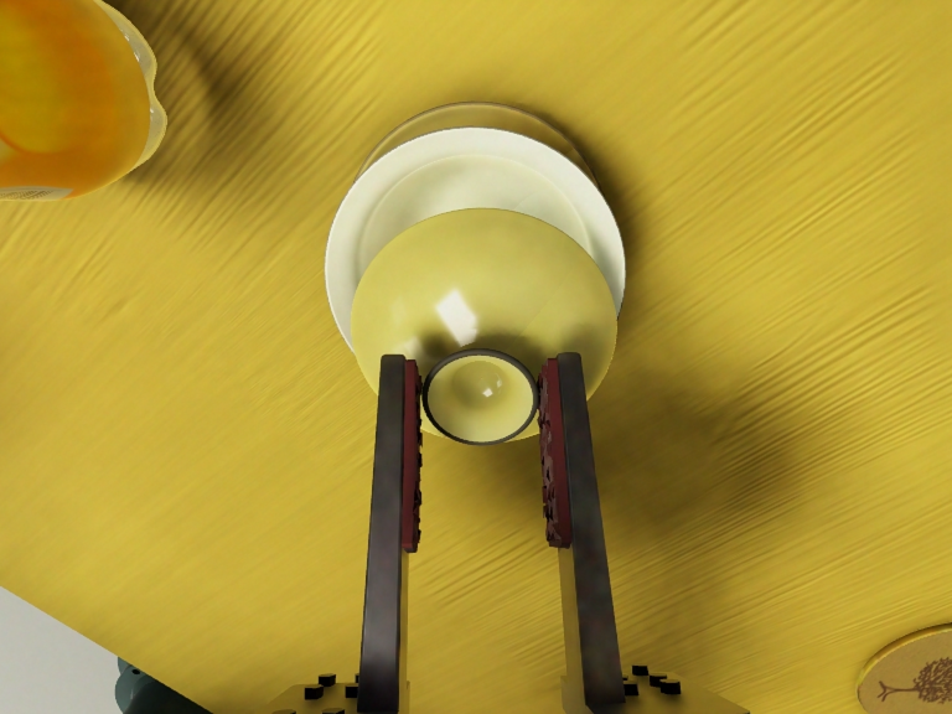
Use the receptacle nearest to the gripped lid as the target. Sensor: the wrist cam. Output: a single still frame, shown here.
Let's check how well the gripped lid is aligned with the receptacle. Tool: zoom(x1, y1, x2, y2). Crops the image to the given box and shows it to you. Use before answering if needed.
zoom(140, 0, 700, 560)
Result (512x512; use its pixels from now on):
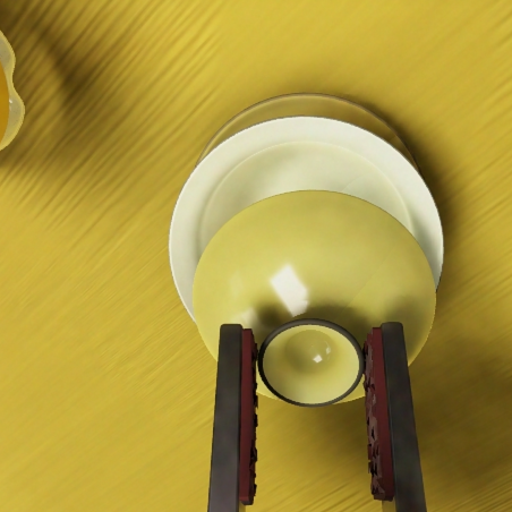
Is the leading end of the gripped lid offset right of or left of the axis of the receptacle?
right
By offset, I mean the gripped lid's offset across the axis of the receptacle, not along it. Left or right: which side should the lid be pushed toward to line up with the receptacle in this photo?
left
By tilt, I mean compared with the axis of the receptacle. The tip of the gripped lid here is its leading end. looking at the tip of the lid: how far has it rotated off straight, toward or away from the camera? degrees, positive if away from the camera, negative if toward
-3°
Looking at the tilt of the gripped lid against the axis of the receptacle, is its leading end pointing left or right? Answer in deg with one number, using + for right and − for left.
-1
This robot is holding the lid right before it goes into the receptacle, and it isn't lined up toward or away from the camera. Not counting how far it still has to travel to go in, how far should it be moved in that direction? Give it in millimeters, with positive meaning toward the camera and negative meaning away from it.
+9.3 mm
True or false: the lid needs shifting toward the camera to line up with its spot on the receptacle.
True
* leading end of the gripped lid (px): (313, 308)
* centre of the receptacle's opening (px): (305, 263)
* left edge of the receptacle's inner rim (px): (173, 250)
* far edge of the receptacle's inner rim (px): (295, 374)
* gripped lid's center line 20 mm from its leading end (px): (311, 343)
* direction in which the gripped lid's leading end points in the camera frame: [0.03, -0.51, 0.86]
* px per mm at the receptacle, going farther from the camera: 2.9
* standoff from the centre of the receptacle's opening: 14.5 mm
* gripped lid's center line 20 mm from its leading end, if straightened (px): (311, 339)
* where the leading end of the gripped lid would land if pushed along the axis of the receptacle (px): (314, 290)
